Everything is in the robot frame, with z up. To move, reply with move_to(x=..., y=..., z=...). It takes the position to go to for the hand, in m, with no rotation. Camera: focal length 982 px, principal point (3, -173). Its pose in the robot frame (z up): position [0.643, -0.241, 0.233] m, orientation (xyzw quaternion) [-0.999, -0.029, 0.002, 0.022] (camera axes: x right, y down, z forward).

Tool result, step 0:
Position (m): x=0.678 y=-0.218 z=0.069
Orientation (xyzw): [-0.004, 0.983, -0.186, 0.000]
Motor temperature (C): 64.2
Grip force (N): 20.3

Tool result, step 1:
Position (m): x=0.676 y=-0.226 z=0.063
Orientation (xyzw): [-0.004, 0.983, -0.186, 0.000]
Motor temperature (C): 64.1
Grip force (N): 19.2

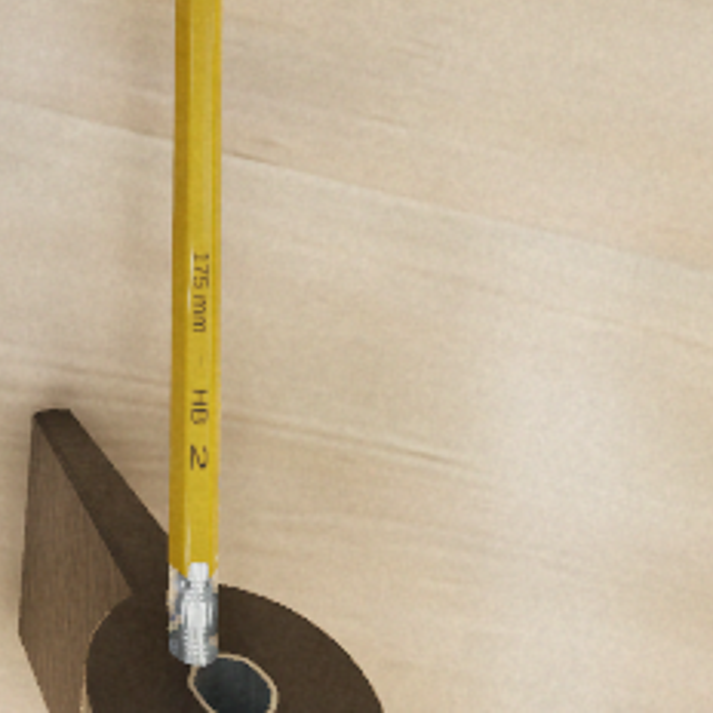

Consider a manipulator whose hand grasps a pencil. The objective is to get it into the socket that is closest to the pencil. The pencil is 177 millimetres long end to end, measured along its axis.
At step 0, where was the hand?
x=0.678 y=-0.218 z=0.069

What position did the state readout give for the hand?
x=0.676 y=-0.226 z=0.063
